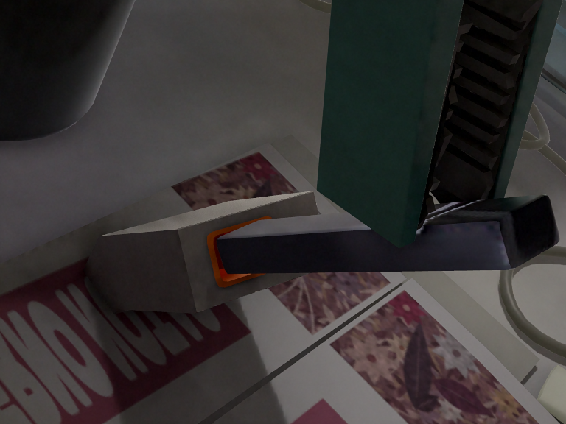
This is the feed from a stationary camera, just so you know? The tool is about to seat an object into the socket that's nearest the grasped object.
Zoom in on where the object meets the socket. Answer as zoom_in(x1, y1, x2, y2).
zoom_in(150, 150, 420, 420)
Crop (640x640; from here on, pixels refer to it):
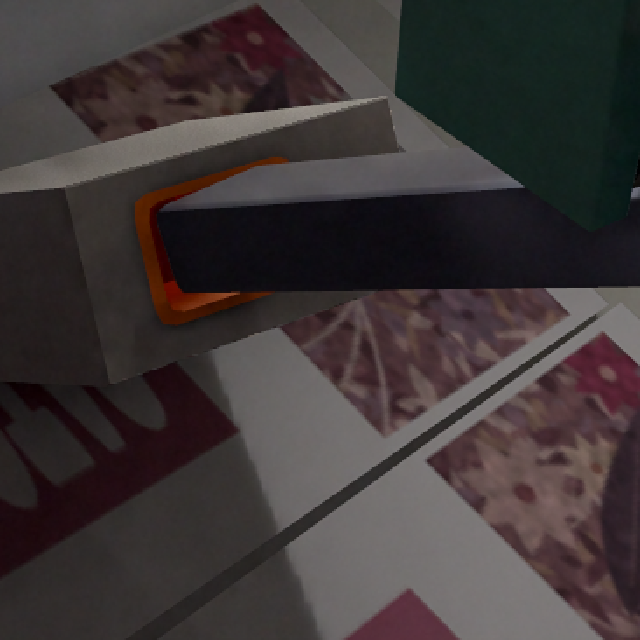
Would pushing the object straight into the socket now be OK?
No. Turn the object 5 degrees clockwise, as seen from its back end. Move the object 1.2 mm toward the bottom of the picture and 2.8 mm to the far side. Then push it straight in.
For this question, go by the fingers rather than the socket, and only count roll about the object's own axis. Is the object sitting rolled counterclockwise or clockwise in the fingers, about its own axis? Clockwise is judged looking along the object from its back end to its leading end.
Counterclockwise
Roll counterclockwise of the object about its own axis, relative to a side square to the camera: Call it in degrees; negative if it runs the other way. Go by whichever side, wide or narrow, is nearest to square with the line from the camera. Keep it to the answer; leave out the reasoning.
17
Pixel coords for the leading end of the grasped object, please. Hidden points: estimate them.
[220, 228]
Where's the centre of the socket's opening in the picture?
[226, 239]
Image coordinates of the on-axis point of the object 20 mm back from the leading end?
[333, 222]
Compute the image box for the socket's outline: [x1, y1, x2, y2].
[145, 165, 303, 315]
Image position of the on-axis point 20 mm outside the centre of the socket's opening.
[335, 234]
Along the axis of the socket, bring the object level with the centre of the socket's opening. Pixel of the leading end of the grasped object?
[204, 229]
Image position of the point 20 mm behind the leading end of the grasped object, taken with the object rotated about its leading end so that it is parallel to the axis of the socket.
[331, 223]
